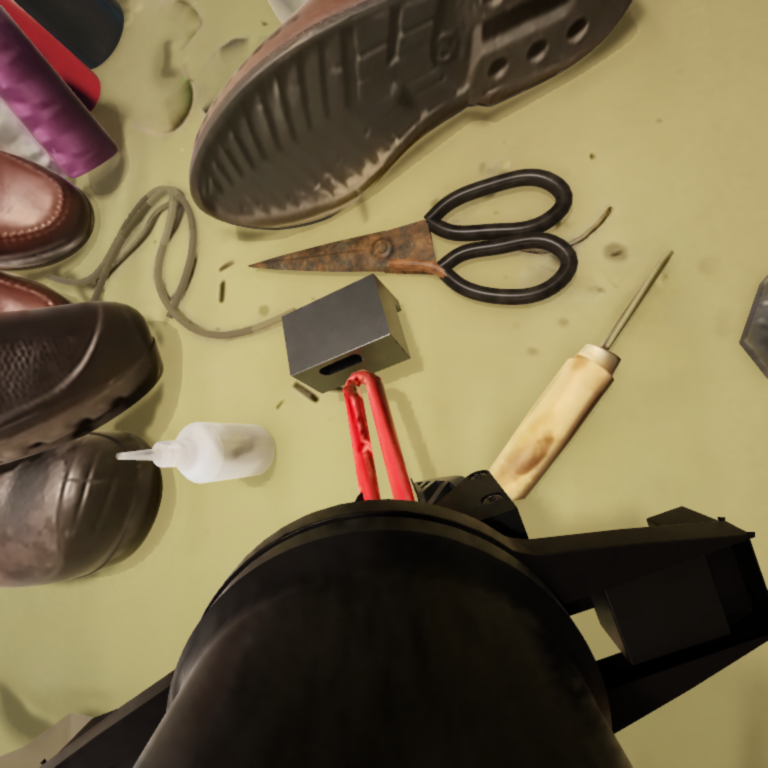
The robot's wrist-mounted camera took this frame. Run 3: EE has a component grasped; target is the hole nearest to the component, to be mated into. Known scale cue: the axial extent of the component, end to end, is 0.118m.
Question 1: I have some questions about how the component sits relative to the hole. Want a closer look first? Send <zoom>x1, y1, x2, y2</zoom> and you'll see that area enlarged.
<zoom>230, 320, 450, 540</zoom>
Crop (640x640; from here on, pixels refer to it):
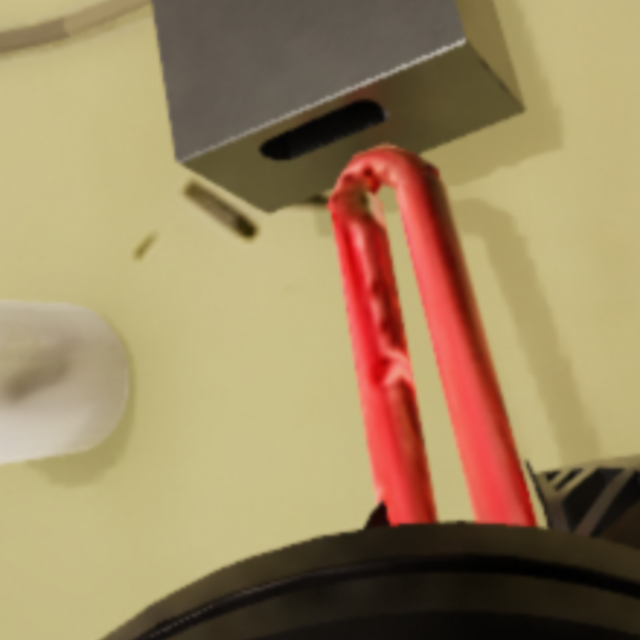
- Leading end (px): [373, 150]
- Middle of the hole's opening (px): [321, 131]
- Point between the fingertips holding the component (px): [461, 498]
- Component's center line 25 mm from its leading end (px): [398, 273]
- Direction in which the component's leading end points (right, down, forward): [-0.20, -0.87, 0.45]
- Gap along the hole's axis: 3.2 mm
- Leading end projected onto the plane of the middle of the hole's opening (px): [370, 135]

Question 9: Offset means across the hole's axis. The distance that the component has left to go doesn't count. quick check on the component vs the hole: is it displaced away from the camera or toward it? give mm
away from the camera, 5.2 mm

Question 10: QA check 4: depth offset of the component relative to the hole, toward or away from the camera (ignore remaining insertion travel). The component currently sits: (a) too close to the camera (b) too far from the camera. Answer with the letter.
b

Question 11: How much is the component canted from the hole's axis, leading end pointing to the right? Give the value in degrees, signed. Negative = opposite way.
+1

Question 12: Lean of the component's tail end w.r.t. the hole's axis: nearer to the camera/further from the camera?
Nearer

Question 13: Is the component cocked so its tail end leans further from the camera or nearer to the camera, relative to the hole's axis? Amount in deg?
3° nearer
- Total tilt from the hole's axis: 3°
